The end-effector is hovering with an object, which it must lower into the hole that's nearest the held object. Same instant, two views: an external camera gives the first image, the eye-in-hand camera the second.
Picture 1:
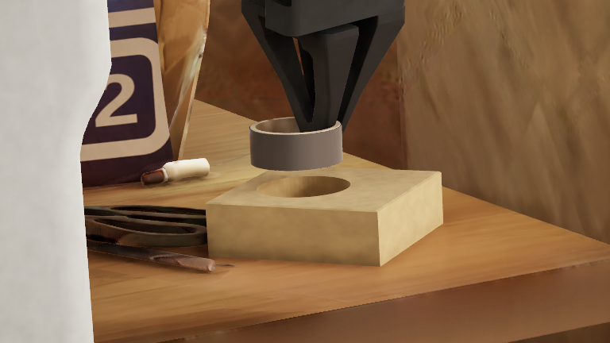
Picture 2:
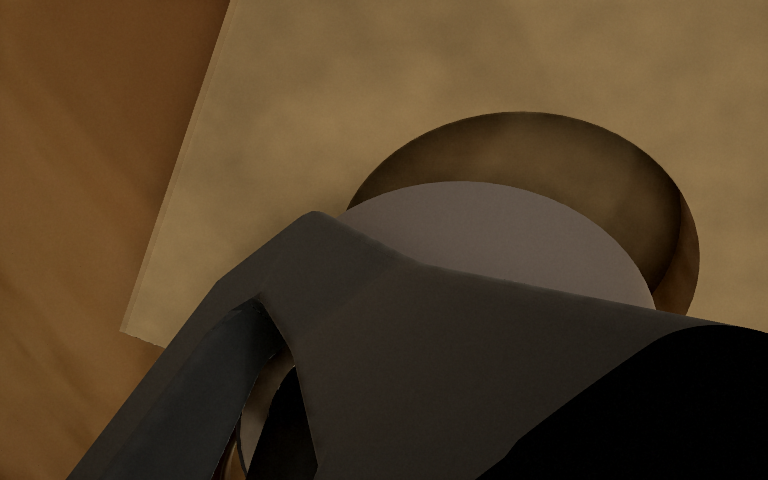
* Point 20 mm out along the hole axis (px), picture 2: [518, 386]
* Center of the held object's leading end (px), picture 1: [296, 161]
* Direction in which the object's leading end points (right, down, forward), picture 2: [0.10, -0.52, 0.85]
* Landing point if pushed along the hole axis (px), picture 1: [298, 184]
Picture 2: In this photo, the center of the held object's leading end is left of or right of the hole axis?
Left
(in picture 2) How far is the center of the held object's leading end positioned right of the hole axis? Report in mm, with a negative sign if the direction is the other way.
-6
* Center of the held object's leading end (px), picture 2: [460, 348]
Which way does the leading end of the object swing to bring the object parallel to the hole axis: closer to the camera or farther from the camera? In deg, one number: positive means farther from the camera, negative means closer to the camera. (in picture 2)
-0.9
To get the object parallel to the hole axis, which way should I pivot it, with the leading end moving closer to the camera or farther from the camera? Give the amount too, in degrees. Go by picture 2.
Closer, 0.9 degrees
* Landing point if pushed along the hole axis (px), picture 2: [462, 292]
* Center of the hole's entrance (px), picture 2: [512, 277]
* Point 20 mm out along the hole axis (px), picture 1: [301, 146]
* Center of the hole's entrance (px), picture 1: [303, 186]
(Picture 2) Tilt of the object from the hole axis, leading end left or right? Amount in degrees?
Right, 0.2 degrees
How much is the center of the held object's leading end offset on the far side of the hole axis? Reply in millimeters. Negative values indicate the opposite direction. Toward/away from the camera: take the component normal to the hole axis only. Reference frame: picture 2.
2
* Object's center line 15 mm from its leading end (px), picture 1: [295, 131]
